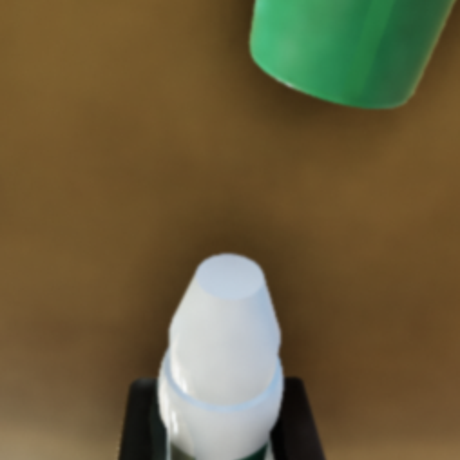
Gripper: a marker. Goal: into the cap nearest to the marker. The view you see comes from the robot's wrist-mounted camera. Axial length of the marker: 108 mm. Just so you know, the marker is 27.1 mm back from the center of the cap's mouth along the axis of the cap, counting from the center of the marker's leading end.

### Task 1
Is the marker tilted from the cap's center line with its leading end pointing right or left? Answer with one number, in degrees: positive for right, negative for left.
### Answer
-8
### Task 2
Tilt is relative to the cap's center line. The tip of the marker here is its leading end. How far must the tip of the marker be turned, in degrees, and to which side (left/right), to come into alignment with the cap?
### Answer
8 degrees, right
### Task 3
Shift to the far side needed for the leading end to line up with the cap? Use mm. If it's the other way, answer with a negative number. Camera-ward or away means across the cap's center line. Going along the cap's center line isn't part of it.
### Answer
2.3
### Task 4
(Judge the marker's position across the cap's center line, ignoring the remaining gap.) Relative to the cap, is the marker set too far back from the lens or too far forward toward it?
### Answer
Too far forward toward the lens, 2.3 mm.
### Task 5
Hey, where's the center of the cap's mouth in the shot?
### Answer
(331, 67)
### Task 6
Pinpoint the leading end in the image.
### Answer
(229, 275)
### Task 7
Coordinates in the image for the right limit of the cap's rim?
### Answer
(404, 90)
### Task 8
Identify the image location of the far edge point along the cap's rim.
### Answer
(335, 44)
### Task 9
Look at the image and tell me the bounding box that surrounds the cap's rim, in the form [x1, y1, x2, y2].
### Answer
[256, 37, 404, 105]
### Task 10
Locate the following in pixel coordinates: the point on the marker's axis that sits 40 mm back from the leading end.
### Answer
(214, 450)
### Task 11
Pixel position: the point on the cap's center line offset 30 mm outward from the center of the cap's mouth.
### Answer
(261, 290)
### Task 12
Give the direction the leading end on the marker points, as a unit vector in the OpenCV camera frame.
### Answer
[0.05, -0.82, -0.57]
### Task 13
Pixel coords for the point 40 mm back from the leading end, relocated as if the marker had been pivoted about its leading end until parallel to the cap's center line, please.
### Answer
(183, 440)
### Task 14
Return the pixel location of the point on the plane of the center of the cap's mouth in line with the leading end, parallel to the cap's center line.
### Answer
(287, 63)
